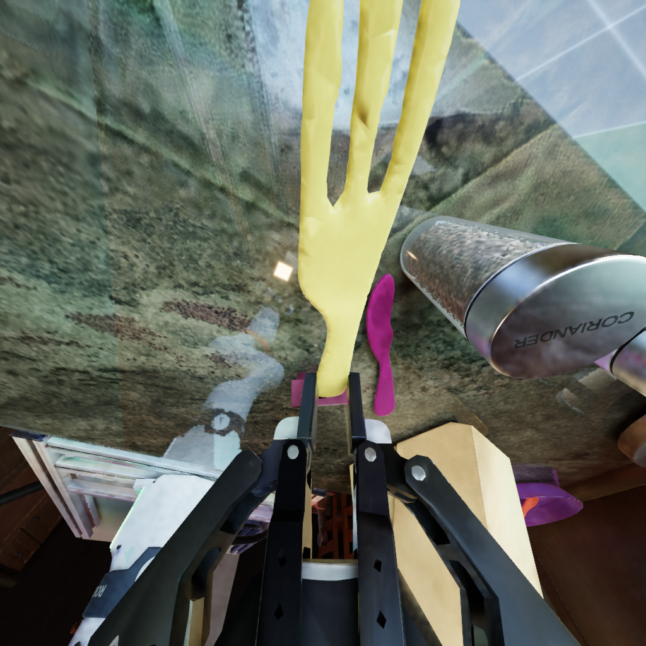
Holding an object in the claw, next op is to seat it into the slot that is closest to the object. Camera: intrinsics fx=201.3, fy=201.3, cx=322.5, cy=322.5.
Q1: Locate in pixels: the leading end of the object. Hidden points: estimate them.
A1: (328, 395)
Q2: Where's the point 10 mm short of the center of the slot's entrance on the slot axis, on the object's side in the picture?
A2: (316, 393)
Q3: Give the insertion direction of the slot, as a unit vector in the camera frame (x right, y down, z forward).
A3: [-0.02, 0.40, 0.92]
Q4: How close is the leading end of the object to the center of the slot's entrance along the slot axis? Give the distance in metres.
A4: Hard to tell from nearly end-on: probably 0.0000 to 0.0070 m. A side view would help.
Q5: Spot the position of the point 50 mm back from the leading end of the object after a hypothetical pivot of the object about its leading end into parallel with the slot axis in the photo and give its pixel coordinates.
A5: (333, 389)
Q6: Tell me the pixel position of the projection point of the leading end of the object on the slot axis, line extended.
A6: (316, 394)
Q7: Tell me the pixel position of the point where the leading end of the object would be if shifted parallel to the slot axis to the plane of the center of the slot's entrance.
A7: (328, 395)
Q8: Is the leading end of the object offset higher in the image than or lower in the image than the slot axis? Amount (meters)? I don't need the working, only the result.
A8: Lower, 0.0008 m
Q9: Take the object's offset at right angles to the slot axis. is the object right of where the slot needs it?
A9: yes
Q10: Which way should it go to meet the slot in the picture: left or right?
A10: Left
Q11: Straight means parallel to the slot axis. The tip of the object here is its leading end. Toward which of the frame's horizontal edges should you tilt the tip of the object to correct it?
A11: Toward the top edge
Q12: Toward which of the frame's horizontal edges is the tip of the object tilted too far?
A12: Toward the bottom edge
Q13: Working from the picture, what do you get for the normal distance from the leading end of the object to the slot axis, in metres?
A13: 0.0088 m
